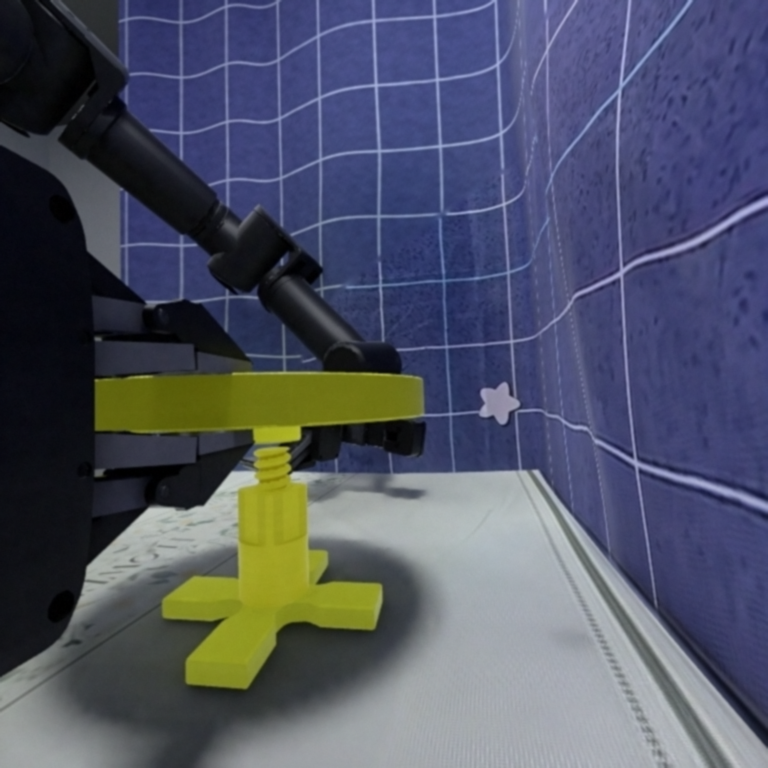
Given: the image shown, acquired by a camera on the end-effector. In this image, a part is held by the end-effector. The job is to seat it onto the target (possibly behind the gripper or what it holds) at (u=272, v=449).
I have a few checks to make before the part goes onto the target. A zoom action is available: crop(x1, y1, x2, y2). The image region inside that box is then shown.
crop(200, 360, 310, 470)
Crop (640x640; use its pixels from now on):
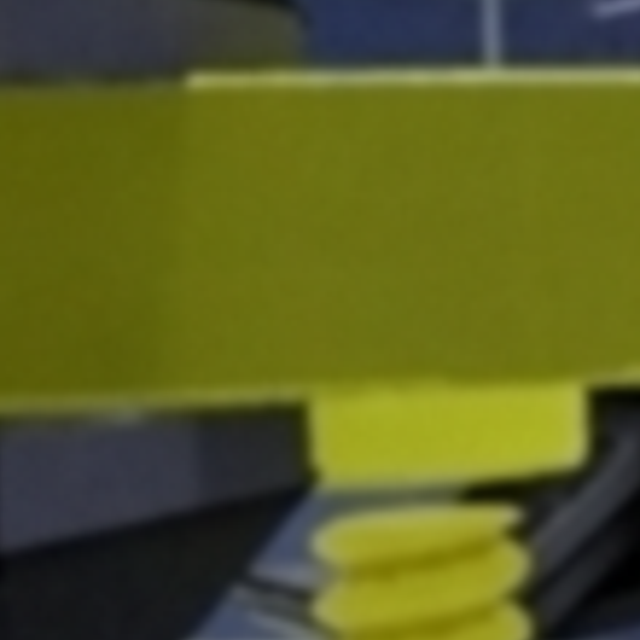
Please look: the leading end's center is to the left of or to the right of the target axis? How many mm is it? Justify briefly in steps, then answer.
Leading end at (384, 470), target at (420, 518)
Gap along the axis ≈ 5.5 mm
Pushed straight on, it lands at (385, 523)
Its miss has a component of 34.7 px to the left
Scale that way ≈ 9.89 px/mm
Offset = 34.7 / 9.89 = 3.5 mm
So: Left, 3.5 mm
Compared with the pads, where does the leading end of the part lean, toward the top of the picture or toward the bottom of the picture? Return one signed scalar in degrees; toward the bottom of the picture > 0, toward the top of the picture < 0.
90
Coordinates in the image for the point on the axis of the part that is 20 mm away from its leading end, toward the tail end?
(380, 279)
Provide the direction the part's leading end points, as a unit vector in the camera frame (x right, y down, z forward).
[0.03, 1.00, -0.05]
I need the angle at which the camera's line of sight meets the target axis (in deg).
83°
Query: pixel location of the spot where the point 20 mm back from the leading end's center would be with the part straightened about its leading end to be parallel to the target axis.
(381, 279)
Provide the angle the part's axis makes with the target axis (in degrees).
1°
